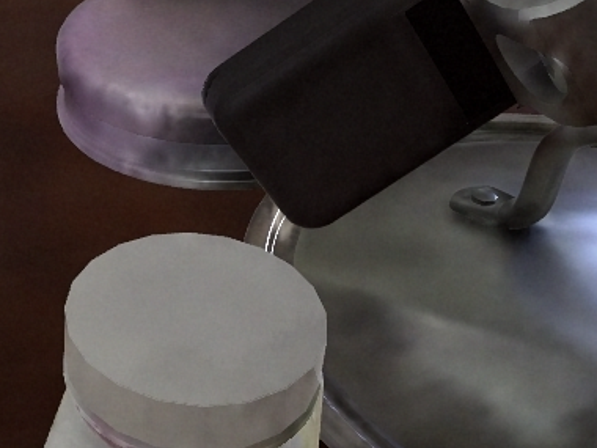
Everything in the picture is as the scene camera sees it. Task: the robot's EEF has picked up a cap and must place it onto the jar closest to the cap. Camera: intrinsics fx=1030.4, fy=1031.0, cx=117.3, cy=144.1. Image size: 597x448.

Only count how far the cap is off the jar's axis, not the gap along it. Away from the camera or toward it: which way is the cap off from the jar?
away

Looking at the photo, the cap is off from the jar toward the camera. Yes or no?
No

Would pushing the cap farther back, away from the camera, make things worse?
Yes

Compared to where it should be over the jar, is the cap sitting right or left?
right

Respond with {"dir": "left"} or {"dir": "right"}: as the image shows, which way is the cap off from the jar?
{"dir": "right"}

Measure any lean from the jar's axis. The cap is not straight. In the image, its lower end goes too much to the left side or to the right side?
right
